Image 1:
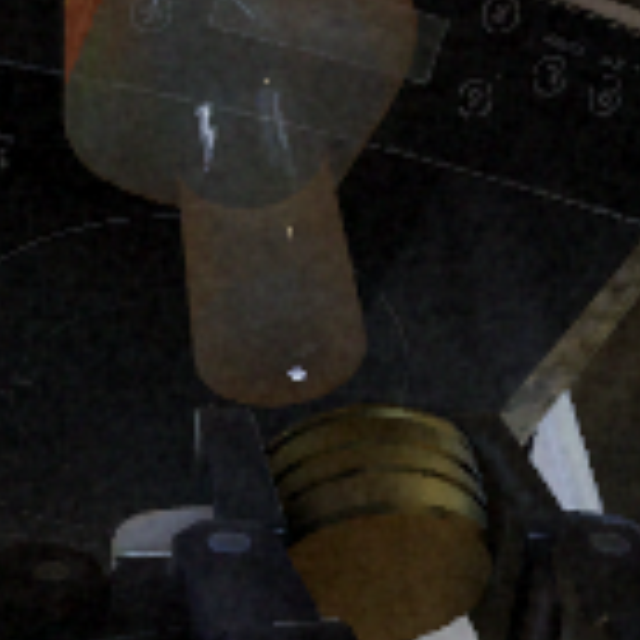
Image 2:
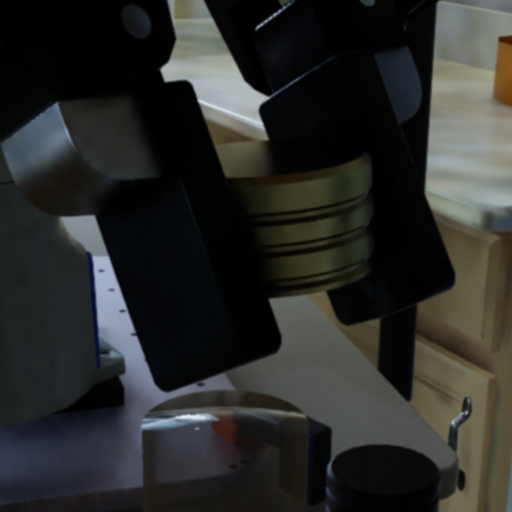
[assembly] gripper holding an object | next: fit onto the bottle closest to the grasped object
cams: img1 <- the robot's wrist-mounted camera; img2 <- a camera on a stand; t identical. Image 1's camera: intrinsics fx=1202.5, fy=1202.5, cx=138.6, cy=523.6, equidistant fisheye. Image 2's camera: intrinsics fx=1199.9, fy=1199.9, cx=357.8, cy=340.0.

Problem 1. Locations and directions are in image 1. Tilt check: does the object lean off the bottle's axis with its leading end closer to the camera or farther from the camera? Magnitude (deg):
farther, 6°

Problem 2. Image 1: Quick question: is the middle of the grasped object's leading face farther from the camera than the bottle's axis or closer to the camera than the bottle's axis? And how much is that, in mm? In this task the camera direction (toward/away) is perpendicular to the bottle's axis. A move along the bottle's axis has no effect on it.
farther, 2 mm

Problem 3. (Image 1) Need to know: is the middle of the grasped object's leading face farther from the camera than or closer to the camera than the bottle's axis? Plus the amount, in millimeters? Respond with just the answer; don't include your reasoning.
farther, 2 mm
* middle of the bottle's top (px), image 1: (280, 352)
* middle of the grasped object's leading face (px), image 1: (361, 483)
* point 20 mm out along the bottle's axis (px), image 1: (297, 467)
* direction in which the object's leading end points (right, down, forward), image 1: [-0.01, -0.79, 0.62]
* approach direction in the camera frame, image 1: [-0.04, -0.84, 0.54]
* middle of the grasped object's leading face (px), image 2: (270, 269)
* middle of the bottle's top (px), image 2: (225, 423)
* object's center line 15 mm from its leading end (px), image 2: (263, 168)
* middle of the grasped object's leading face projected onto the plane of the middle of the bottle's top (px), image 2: (268, 408)
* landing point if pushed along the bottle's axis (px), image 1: (338, 353)
